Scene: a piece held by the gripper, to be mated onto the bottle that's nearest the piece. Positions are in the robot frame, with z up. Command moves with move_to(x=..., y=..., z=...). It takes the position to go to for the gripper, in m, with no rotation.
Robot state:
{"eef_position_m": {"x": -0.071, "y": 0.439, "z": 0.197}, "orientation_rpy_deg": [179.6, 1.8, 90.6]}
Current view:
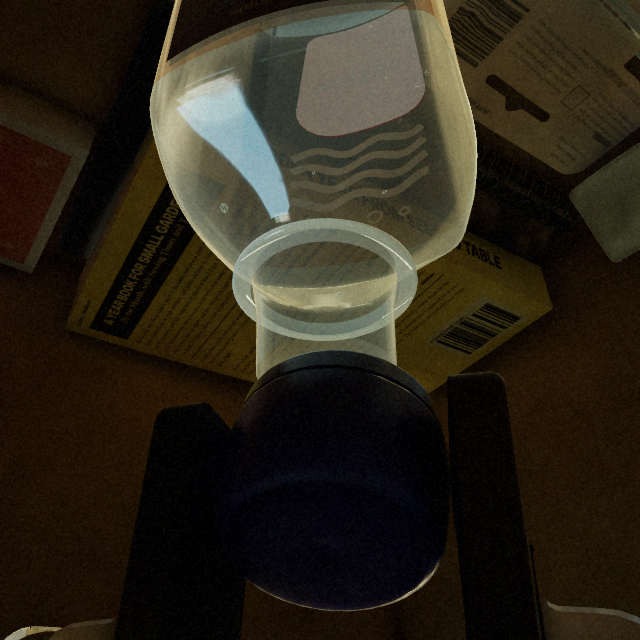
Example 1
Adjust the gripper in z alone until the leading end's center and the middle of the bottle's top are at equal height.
move_to(x=-0.071, y=0.439, z=0.188)
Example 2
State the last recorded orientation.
[179.6, 1.8, 90.6]
